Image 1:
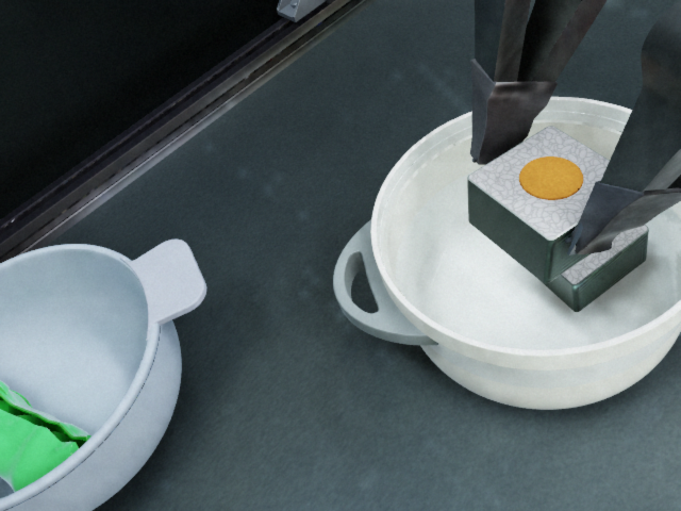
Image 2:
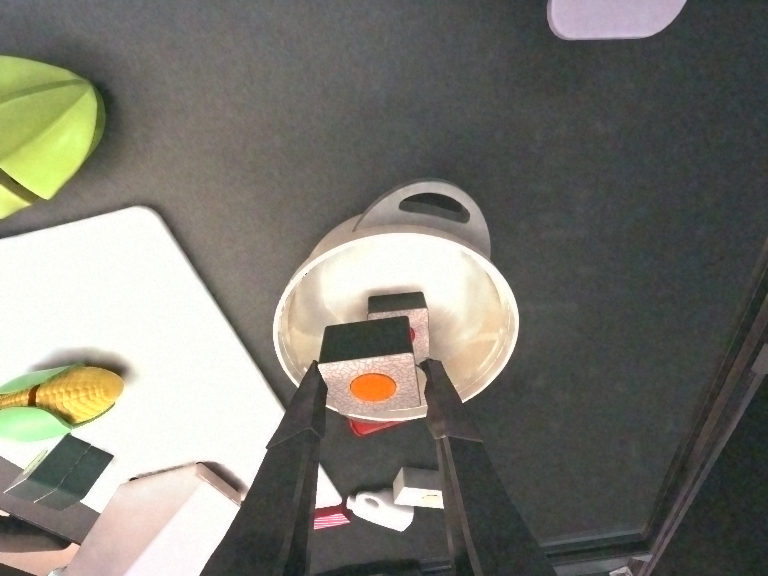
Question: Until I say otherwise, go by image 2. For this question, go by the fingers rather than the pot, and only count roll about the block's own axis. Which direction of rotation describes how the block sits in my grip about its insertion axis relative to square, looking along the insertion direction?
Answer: Counterclockwise
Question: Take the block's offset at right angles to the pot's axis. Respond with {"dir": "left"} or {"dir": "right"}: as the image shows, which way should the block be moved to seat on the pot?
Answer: {"dir": "right"}
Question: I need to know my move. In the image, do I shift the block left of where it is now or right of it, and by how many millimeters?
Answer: Right of it, 11 mm
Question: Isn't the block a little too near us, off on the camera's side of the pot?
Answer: Yes
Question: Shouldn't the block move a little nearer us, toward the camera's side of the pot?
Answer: No
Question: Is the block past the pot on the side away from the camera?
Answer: No
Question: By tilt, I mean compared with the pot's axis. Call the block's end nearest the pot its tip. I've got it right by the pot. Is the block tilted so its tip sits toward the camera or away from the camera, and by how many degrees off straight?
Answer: Tip toward the camera, 6°
